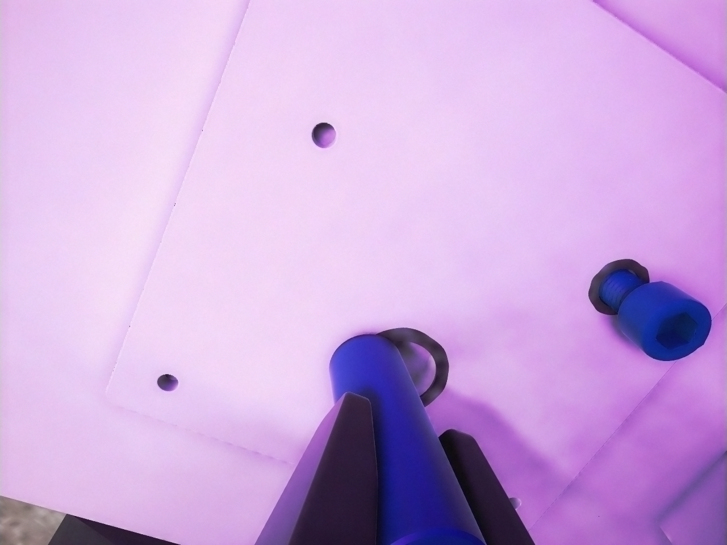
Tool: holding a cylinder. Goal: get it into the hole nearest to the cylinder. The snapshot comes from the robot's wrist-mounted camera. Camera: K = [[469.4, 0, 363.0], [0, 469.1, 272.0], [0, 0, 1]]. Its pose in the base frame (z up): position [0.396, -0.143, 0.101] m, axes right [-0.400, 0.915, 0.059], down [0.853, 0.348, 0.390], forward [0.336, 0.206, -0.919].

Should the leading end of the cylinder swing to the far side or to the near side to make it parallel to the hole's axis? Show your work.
If it were straight, the cylinder would be seen about 34° from end-on
It's seen about 31° from end-on
Its back end leans 34 - 31 = 3° to the near side, so its leading end points to the far side
Answer: near side

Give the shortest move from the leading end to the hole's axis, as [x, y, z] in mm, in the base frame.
[0.2, 8.2, 0.0]

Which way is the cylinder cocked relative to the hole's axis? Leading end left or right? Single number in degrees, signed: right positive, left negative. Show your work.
Leading end at (365, 366)
30 mm back along its center line: (395, 466)
If it were straight, that would be at (377, 478)
The difference has a component of 18.9 px right
At about 6.55 px/mm, that's 18.9 / 6.55 = 2.9 mm
Its back end leans asin(2.9 / 30) = 6° that way, so its leading end points left
Answer: -6

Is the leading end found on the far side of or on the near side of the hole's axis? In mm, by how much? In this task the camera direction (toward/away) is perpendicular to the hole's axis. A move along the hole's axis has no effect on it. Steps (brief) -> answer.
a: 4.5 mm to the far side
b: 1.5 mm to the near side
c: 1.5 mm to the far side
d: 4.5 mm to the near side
Leading end at (365, 366), hole at (398, 374)
Gap along the axis ≈ 1.6 mm
Pushed straight in, it lands at (365, 361)
Its miss has a component of 17.5 px to the near side
Scale that way ≈ 3.86 px/mm
Offset = 17.5 / 3.86 = 4.5 mm
Answer: d

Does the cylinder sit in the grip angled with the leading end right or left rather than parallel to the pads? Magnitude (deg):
0 degrees

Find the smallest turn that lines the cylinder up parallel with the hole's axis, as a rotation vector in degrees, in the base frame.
[3, 6, 0]

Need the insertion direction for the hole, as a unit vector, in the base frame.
[0.00, 0.00, -1.00]

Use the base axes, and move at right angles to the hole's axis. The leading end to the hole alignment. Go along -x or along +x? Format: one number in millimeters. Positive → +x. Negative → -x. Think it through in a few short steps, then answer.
Move right ≈ 6.8 mm, along [-0.54, 0.84, 0.00]
Move to the far side ≈ 4.5 mm, along [0.84, 0.54, 0.00]
x: 6.8 × -0.54 + 4.5 × 0.84 = 0.1 mm
Answer: 0.1

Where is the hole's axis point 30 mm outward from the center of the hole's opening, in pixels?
(422, 484)

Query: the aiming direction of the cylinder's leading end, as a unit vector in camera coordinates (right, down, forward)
[-0.15, -0.32, 0.94]
